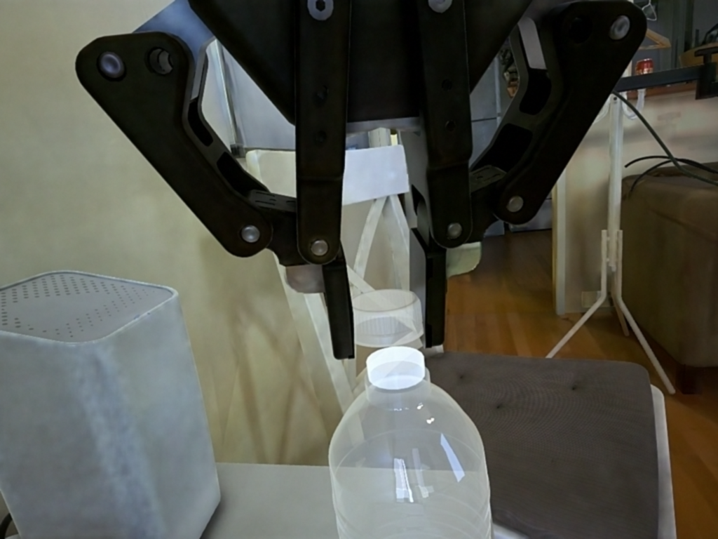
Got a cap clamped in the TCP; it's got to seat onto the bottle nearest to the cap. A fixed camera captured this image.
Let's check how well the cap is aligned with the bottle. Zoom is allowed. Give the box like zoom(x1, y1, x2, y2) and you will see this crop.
zoom(330, 270, 480, 420)
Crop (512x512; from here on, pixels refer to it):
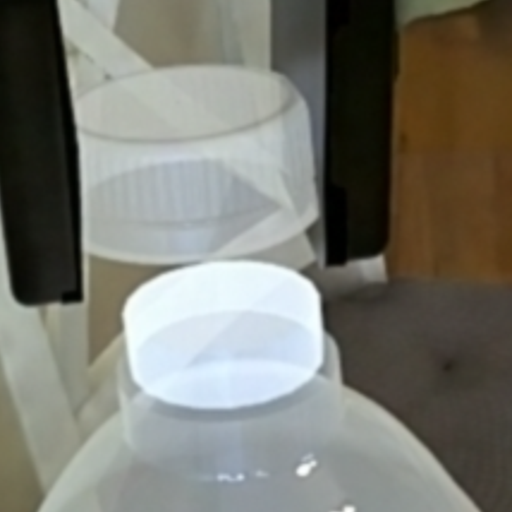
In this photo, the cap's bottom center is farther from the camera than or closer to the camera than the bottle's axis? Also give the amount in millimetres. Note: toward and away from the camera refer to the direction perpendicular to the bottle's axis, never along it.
8 mm closer
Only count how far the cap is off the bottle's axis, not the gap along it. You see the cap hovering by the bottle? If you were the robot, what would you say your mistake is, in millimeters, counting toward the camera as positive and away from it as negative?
+8 mm
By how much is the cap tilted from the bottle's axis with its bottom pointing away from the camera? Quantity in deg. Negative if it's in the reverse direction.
0
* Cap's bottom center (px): [189, 206]
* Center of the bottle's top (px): [220, 303]
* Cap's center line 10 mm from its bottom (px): [180, 114]
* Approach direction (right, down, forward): [0.12, 0.96, 0.25]
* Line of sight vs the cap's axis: 67°
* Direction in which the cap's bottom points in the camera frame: [0.10, 0.96, 0.24]
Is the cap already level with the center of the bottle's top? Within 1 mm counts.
No
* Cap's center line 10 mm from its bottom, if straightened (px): [179, 114]
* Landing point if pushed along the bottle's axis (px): [203, 341]
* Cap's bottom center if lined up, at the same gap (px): [207, 174]
